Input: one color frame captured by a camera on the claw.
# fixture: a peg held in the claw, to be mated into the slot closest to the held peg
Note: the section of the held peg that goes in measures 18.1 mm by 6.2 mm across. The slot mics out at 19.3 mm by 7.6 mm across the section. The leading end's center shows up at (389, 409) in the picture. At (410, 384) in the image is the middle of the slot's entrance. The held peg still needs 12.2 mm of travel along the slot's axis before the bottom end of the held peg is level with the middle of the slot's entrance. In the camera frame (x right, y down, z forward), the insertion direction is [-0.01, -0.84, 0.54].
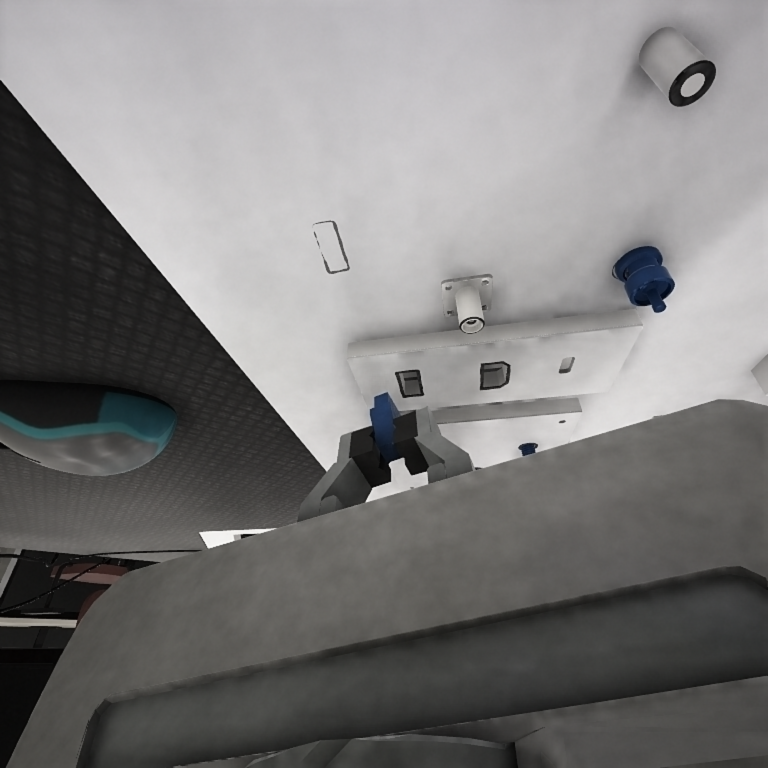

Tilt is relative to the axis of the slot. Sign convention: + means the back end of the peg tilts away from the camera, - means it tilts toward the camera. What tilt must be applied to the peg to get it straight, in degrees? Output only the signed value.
+21
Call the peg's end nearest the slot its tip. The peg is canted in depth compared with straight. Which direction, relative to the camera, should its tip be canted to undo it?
Toward the camera
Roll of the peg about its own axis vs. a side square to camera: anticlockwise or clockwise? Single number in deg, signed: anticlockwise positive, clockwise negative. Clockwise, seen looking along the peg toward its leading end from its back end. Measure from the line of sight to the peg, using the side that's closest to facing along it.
22
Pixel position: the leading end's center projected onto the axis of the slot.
(411, 408)
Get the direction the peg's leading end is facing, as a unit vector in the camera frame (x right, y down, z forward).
[-0.03, -0.60, 0.80]
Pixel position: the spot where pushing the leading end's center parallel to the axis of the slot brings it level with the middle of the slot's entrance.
(389, 385)
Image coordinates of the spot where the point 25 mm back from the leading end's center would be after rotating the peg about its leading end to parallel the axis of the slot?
(390, 463)
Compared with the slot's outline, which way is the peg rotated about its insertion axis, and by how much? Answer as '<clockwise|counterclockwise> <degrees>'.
counterclockwise 14
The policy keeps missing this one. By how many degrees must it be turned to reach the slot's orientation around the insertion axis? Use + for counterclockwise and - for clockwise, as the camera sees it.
-14°
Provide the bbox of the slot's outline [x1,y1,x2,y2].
[398, 371, 420, 396]
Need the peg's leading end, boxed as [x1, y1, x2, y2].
[374, 391, 404, 425]
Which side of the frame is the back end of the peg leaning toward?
Right
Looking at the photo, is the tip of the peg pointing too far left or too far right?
It's pointing too far left.
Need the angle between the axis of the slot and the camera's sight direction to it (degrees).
57°
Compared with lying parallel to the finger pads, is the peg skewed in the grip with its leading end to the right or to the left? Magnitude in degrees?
left, 1°
